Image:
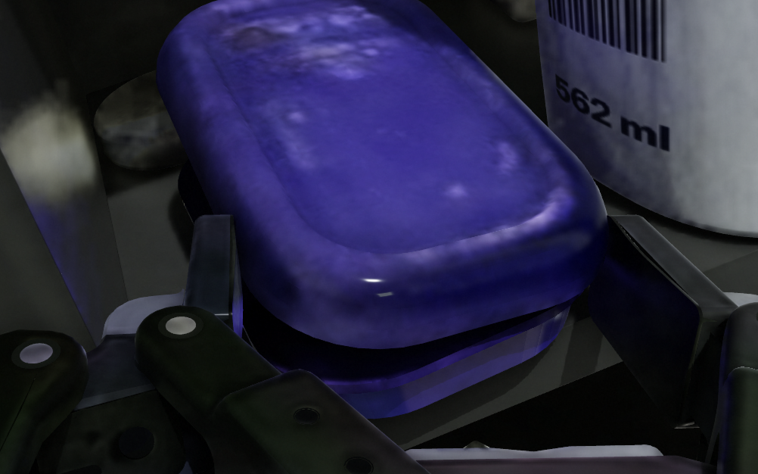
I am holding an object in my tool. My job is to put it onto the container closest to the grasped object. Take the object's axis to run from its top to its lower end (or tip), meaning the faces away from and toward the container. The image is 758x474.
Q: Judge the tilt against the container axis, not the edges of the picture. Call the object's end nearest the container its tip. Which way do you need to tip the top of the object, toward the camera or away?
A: away
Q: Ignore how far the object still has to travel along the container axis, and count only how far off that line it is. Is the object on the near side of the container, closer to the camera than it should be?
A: Yes
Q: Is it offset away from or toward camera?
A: Toward
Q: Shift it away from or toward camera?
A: Away
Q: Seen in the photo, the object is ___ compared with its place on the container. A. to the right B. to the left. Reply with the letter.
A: A
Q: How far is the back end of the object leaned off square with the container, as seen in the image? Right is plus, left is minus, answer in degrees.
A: 14°
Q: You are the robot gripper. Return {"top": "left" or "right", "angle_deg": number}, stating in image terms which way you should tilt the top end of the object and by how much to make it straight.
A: {"top": "left", "angle_deg": 14}
